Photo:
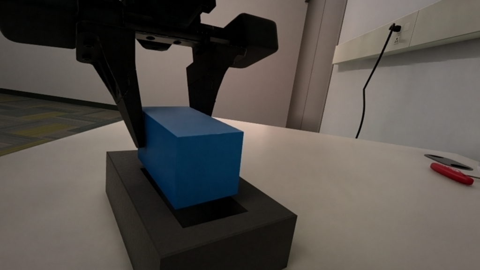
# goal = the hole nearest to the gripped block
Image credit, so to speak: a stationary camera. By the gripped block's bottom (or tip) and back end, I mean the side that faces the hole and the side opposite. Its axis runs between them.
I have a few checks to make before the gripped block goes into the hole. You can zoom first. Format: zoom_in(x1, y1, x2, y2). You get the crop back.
zoom_in(90, 30, 330, 270)
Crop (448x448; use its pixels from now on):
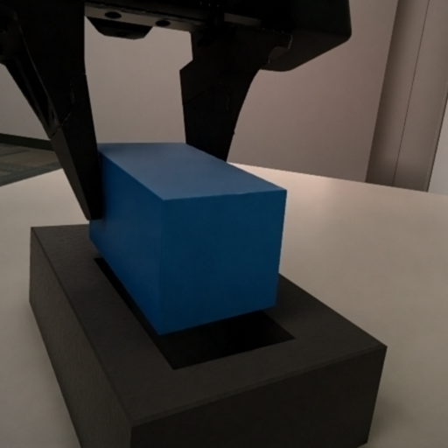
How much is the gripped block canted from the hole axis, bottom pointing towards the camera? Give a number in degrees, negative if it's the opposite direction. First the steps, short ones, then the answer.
If it were straight, the gripped block would be seen about 67° from end-on
It's seen about 65° from end-on
Its back end leans 67 - 65 = 2° nearer to the camera, so its bottom points further from the camera
Answer: -2
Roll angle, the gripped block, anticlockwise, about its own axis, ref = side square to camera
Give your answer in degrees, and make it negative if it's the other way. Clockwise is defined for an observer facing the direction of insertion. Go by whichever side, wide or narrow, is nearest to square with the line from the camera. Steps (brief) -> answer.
Across its bottom, its midline runs from [117, 277] to [219, 260]
Square to the camera, that would run from [115, 268] to [225, 268]
So it's rolled about 23° anticlockwise
Answer: 23
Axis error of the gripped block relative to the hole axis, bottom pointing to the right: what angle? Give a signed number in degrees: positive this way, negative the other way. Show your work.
Bottom at [171, 268]
30 mm back along its center line: [174, 190]
If it were straight, that would be at [178, 190]
The difference has a component of 4.0 px to the left
At about 2.87 px/mm, that's 4.0 / 2.87 = 1.4 mm
Its back end leans asin(1.4 / 30) = 3° that way, so its bottom points to the right
Answer: 3
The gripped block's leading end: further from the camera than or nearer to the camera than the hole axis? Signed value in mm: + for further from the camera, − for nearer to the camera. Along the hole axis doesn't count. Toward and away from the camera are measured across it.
8.5
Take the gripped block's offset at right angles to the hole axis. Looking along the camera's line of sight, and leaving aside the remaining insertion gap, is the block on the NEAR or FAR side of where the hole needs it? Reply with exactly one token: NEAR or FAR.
FAR
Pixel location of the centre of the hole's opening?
[182, 293]
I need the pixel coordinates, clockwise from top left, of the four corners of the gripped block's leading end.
[88, 238], [179, 227], [275, 306], [158, 336]
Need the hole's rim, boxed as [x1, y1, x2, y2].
[93, 249, 296, 370]
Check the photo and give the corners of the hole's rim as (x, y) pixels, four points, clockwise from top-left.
[93, 258], [188, 249], [296, 338], [173, 370]
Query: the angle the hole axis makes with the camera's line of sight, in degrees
64°
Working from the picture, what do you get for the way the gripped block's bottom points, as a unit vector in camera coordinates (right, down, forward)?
[-0.10, 0.96, 0.27]
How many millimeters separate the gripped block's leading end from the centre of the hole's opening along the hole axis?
6.0 mm
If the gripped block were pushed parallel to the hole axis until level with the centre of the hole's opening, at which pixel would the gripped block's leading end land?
[170, 283]
